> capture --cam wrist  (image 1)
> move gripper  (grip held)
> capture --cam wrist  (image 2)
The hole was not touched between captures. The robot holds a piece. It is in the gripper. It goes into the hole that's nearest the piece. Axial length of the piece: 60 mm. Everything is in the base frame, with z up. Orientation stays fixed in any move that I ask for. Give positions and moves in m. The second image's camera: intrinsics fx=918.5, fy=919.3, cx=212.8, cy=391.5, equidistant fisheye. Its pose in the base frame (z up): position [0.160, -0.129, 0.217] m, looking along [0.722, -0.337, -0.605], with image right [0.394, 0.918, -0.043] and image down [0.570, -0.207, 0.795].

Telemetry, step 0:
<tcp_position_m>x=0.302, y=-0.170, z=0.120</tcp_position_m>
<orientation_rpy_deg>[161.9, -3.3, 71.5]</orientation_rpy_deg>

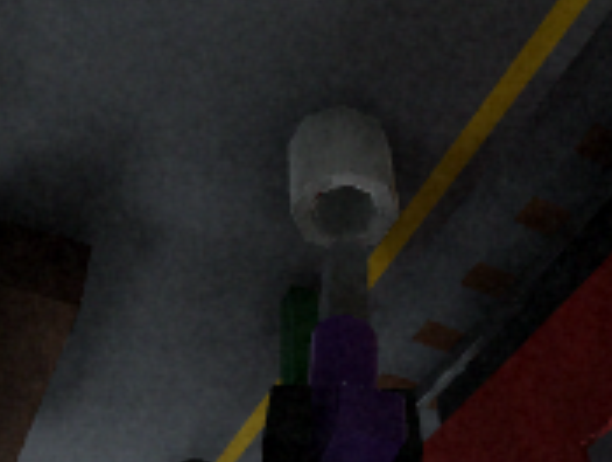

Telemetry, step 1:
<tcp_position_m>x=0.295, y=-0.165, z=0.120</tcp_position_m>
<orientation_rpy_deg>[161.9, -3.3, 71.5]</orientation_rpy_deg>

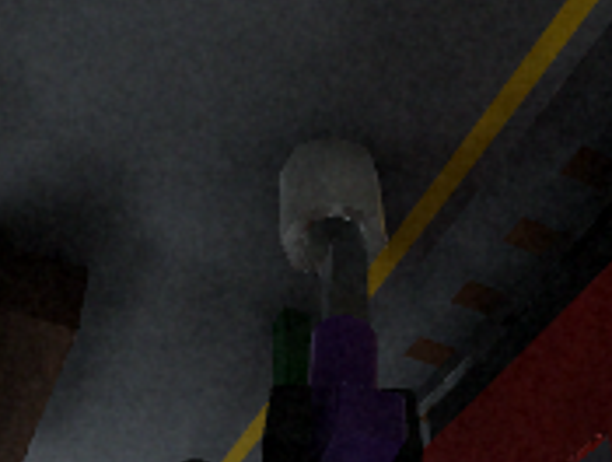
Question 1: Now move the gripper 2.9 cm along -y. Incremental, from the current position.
x=0.000, y=-0.029, z=0.000

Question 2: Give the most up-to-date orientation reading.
[161.9, -3.3, 71.5]

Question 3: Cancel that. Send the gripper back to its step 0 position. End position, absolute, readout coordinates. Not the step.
x=0.302, y=-0.170, z=0.120
